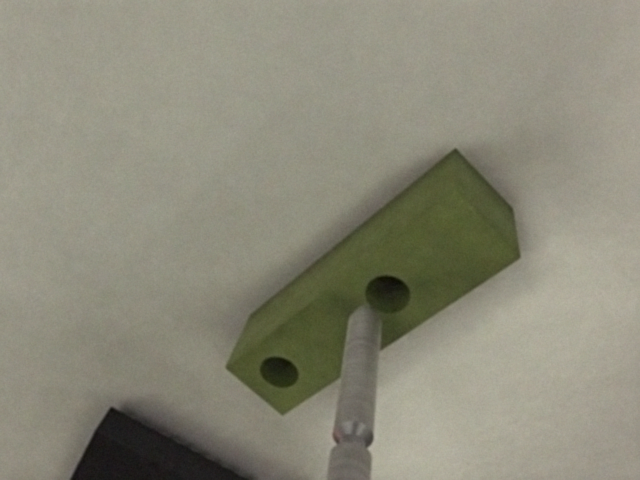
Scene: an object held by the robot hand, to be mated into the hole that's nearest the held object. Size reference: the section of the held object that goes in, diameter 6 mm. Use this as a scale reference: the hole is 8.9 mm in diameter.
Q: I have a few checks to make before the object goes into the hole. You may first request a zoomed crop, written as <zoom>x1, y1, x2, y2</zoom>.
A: <zoom>280, 250, 460, 430</zoom>
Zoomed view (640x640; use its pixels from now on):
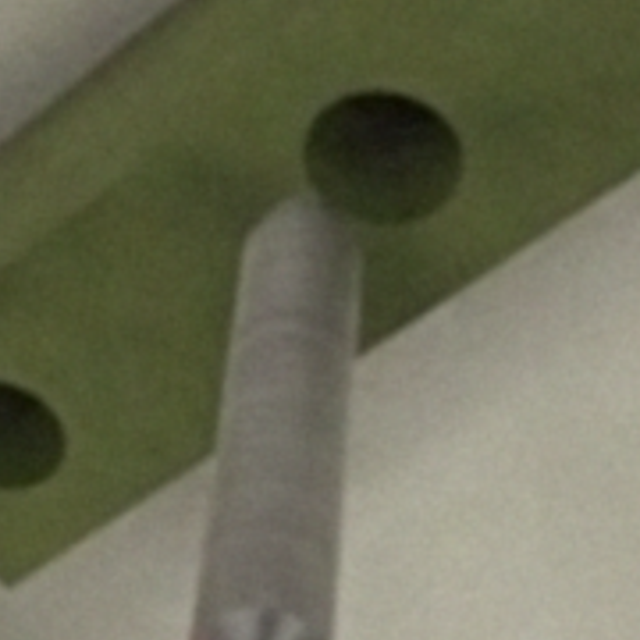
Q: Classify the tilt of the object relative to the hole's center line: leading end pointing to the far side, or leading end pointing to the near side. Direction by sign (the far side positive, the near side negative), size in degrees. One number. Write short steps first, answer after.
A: Leading end at [306, 219]
20 mm back along its center line: [278, 483]
If it were straight, that would be at [248, 481]
The difference has a component of 4.0 px to the near side
At about 16.64 px/mm, that's 4.0 / 16.64 = 0.2 mm
Its tail end leans asin(0.2 / 20) = 1° that way, so its leading end points to the far side
=> 1
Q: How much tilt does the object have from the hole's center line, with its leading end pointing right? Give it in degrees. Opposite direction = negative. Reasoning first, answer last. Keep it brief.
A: Leading end at [306, 219]
20 mm back along its center line: [278, 483]
If it were straight, that would be at [248, 481]
The difference has a component of 29.5 px right
At about 22.49 px/mm, that's 29.5 / 22.49 = 1.3 mm
Its tail end leans asin(1.3 / 20) = 4° that way, so its leading end points left
=> -4
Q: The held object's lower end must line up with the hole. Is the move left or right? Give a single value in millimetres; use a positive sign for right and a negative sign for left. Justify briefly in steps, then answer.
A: Leading end at [306, 219], hole at [382, 158]
Gap along the axis ≈ 6.7 mm
Pushed straight in, it lands at [322, 148]
Its miss has a component of 61.2 px left
Scale that way ≈ 18.34 px/mm
Offset = 61.2 / 18.34 = 3.3 mm
=> 3.3
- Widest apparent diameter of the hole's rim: 163 px
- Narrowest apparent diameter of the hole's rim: 132 px
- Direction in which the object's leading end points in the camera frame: [0.13, -0.49, 0.86]
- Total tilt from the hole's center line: 4°
